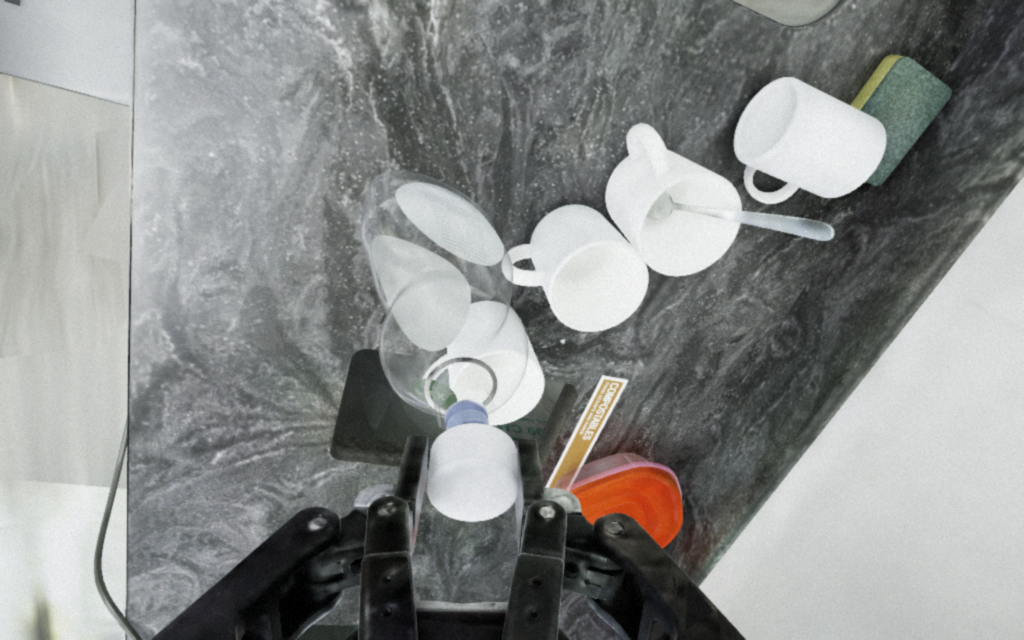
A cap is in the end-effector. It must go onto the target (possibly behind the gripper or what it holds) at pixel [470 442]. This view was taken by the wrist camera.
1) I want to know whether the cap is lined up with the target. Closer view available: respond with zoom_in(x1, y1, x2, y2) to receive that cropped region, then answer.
zoom_in(400, 380, 560, 540)
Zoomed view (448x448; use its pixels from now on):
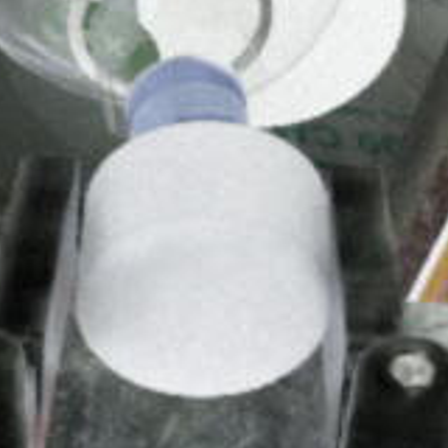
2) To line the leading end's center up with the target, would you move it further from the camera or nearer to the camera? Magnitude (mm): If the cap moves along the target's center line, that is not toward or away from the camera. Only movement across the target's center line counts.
2.3 mm further
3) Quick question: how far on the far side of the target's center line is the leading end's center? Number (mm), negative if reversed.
-2.3
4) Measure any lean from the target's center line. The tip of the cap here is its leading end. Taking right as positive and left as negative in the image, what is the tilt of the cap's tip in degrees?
8°
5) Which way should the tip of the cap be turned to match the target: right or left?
Left
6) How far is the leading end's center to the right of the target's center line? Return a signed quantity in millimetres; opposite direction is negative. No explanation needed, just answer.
0.6
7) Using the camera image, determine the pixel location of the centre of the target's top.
(197, 174)
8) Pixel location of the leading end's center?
(207, 210)
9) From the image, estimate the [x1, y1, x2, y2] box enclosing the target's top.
[122, 117, 271, 228]
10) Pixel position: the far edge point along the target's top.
(205, 227)
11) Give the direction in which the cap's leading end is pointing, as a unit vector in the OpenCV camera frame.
[-0.04, -0.53, 0.85]
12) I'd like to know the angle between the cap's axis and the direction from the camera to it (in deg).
46
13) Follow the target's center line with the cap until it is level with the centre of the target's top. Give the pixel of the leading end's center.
(199, 162)
